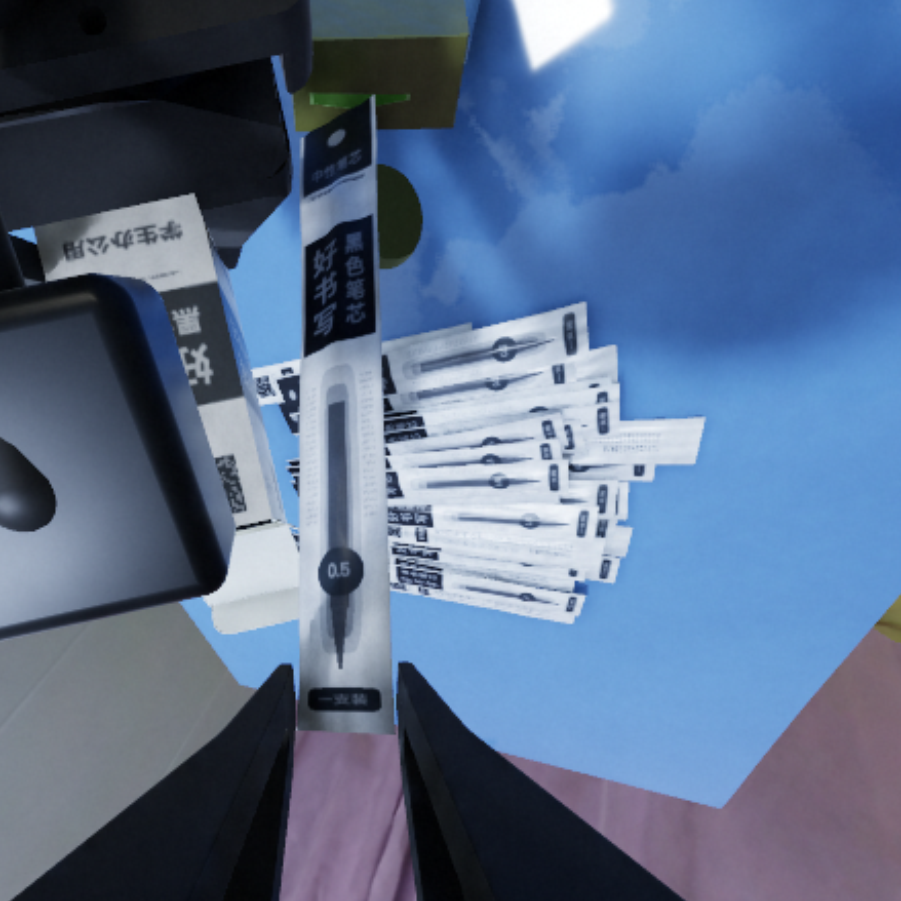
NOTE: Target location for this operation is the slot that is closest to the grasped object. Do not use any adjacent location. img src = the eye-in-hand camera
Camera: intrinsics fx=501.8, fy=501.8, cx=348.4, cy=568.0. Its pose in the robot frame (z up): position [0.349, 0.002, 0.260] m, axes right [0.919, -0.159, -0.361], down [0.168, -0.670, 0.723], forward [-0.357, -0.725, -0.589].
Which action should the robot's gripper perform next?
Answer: Tilt the grasped object's tail end 5.9° nearer to the camera, pivoting on its leading end. Move the grasped object 7.3 mm to the right. Then slide it straight in.
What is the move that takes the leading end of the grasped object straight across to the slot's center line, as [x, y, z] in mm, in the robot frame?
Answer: [6.7, -1.0, -2.7]
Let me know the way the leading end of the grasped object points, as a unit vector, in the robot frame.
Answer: [-0.25, 0.51, -0.82]
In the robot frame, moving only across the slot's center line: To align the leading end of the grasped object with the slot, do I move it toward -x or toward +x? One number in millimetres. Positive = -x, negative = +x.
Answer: -6.7
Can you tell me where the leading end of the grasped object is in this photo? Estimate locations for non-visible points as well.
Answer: (336, 117)
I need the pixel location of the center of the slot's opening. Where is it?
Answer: (360, 101)
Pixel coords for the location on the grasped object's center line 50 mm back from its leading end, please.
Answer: (338, 258)
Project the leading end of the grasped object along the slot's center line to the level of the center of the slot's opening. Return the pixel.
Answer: (336, 102)
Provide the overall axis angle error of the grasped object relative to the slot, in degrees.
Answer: 5.9°
